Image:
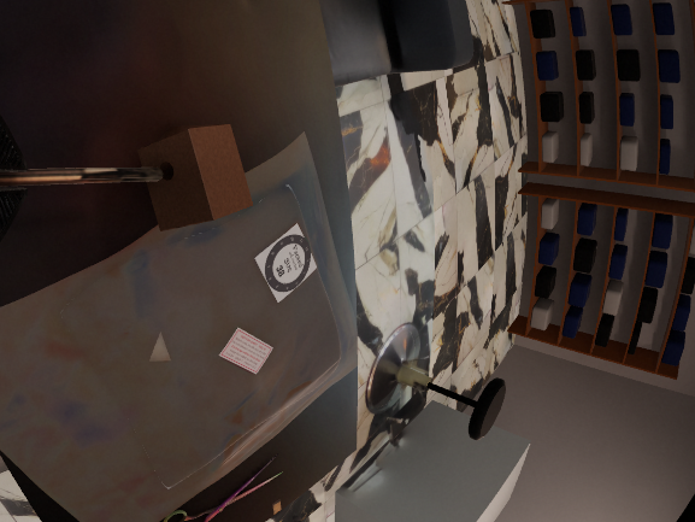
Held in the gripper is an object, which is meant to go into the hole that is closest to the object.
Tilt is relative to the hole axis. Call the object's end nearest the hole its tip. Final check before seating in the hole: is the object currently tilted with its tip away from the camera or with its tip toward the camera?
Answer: It is tilted with its tip 7° toward the camera.
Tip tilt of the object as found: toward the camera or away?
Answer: As found, the tip is tilted 7° toward the camera.
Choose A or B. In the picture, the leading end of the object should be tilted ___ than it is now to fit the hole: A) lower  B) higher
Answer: B
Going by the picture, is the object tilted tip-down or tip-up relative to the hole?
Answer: tip-down
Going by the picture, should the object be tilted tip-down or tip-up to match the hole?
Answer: tip-up
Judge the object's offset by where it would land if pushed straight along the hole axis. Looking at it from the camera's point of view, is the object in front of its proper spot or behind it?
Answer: front
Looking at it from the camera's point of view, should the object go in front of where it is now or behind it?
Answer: behind
